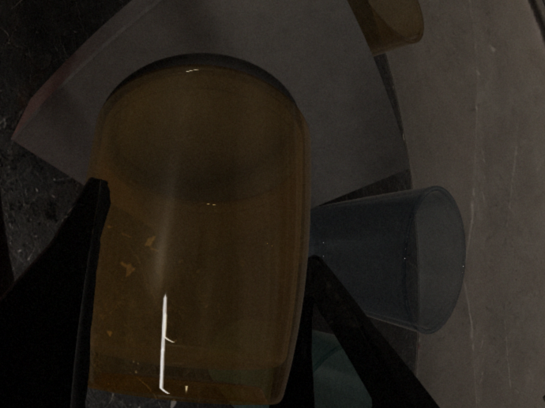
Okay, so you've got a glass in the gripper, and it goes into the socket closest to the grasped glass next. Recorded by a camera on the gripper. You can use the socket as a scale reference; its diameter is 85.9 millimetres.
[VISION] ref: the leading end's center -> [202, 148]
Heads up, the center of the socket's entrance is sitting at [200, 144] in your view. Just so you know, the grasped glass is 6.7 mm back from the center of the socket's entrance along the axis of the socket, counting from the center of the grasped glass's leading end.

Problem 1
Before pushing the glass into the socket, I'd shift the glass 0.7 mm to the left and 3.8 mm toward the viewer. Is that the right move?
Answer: Not yet. That move goes the wrong way. Tilt the glass's back end 6° to the right and 7° toward the viewer, pivoting on its leading end. Move the glass 0.7 mm to the left and 3.8 mm away from the viewer. Then slide it straight in.
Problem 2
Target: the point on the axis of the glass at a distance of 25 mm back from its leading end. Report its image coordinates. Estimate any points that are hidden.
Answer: [197, 202]
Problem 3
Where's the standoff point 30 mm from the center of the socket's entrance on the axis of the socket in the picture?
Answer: [202, 200]
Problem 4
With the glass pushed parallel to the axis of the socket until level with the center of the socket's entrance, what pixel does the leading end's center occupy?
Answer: [201, 137]
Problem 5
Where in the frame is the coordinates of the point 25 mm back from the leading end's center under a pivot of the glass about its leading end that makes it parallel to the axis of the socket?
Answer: [204, 196]
